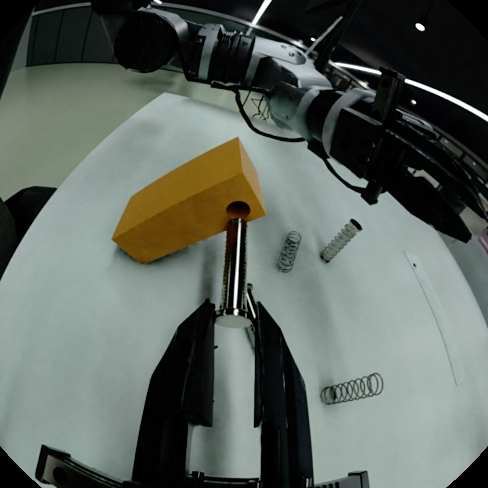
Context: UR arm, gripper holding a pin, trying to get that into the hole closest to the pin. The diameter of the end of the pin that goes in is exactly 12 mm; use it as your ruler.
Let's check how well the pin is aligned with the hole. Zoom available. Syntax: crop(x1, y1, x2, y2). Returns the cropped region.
crop(180, 160, 300, 280)
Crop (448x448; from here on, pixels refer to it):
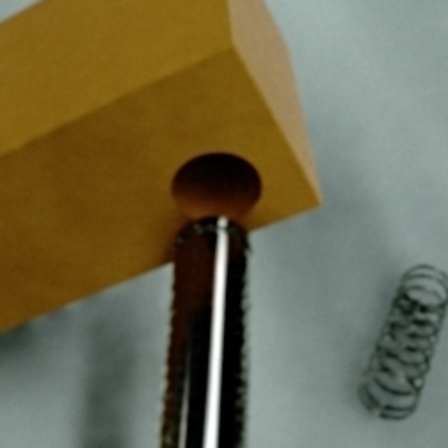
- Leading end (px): (213, 242)
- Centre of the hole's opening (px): (216, 188)
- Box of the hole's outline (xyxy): [170, 152, 262, 222]
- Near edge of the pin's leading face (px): (211, 214)
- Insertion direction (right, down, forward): [-0.06, -0.75, 0.66]
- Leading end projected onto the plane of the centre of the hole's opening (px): (213, 230)
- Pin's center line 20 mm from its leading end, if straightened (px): (220, 342)

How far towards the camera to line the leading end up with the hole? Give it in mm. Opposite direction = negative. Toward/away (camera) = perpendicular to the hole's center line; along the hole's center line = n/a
+8.6

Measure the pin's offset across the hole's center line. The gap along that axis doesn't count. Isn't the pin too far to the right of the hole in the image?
No

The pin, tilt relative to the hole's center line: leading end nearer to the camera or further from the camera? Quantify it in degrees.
0°

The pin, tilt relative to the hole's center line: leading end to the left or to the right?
Right

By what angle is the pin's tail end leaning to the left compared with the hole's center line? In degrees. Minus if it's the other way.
+5
